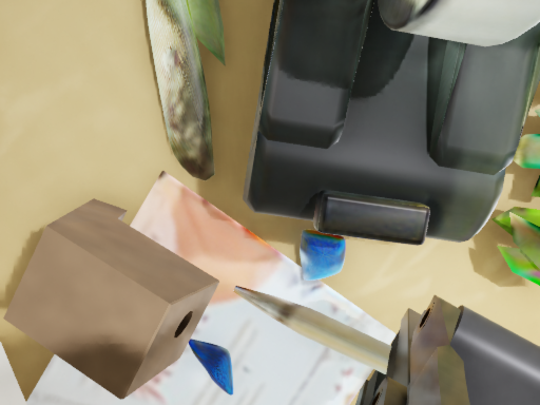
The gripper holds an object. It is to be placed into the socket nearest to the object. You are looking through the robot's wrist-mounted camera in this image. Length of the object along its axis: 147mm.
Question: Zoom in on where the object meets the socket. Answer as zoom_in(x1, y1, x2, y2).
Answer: zoom_in(150, 160, 340, 350)
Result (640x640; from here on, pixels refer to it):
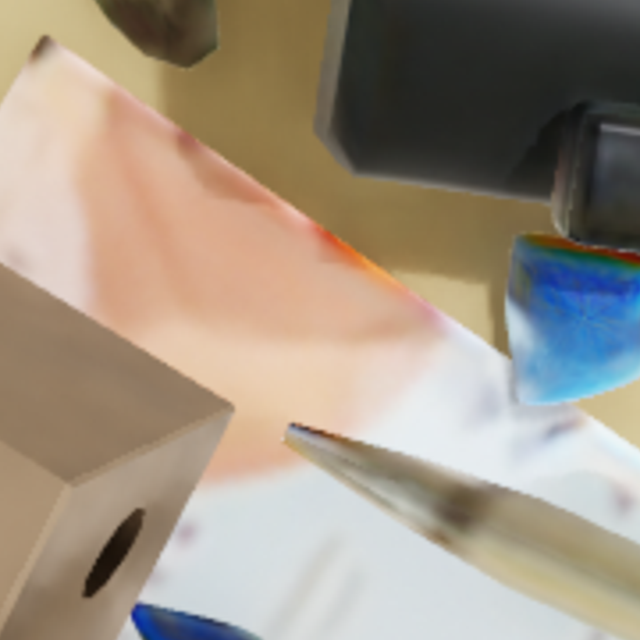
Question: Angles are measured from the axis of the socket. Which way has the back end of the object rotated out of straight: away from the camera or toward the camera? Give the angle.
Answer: Away from the camera, 12°
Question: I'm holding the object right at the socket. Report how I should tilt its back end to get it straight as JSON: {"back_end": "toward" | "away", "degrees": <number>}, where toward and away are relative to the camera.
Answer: {"back_end": "toward", "degrees": 12}
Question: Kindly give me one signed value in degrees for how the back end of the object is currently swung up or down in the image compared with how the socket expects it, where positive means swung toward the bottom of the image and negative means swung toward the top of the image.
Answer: -7°
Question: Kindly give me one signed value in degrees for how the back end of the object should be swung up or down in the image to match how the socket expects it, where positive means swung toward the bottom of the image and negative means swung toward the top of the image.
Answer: +7°
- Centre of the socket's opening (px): [114, 553]
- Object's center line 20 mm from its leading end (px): [494, 528]
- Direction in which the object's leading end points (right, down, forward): [-0.90, -0.43, -0.02]
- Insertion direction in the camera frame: [-0.85, -0.48, 0.21]
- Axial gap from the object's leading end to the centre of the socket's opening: 7.6 mm
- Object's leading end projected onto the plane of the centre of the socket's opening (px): [212, 387]
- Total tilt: 14°
